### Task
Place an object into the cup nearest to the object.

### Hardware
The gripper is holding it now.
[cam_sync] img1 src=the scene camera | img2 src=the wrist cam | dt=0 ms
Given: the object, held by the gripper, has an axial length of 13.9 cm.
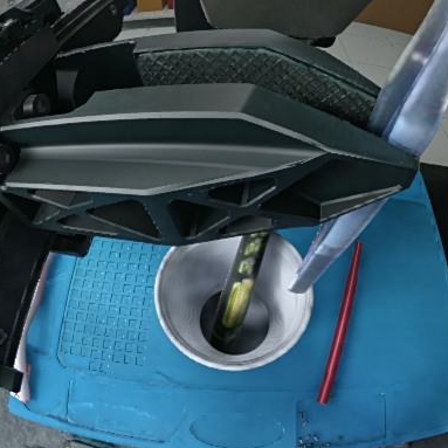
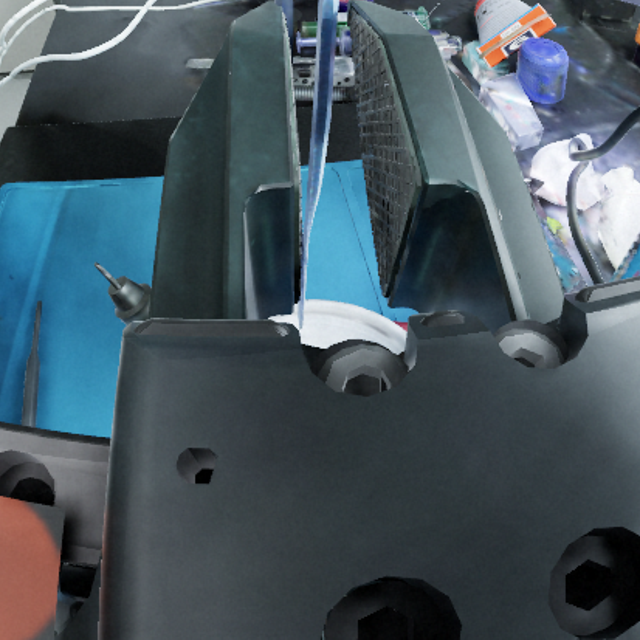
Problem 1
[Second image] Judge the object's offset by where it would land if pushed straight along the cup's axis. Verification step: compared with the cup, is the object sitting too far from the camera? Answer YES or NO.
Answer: YES
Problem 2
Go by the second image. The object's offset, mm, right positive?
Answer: -4.4 mm
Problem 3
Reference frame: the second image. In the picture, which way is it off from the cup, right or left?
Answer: left
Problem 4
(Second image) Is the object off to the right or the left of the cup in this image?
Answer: The left
